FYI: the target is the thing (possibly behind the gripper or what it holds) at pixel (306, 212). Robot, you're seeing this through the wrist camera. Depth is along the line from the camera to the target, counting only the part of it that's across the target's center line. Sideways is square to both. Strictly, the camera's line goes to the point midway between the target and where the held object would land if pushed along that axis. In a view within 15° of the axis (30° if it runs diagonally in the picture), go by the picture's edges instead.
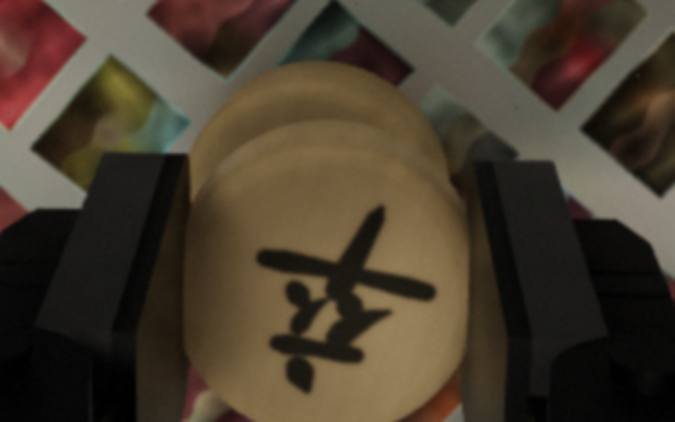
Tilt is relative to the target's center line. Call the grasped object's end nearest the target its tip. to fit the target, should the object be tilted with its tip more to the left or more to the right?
right
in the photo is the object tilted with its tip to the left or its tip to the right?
left
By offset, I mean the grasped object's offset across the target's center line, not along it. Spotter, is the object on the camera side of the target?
Yes
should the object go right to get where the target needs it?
no
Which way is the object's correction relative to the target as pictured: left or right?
Left
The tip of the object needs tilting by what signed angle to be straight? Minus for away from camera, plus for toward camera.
+7°
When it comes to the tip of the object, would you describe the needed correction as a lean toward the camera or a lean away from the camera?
Toward
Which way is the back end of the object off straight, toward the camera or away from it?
Toward the camera, by 7°.
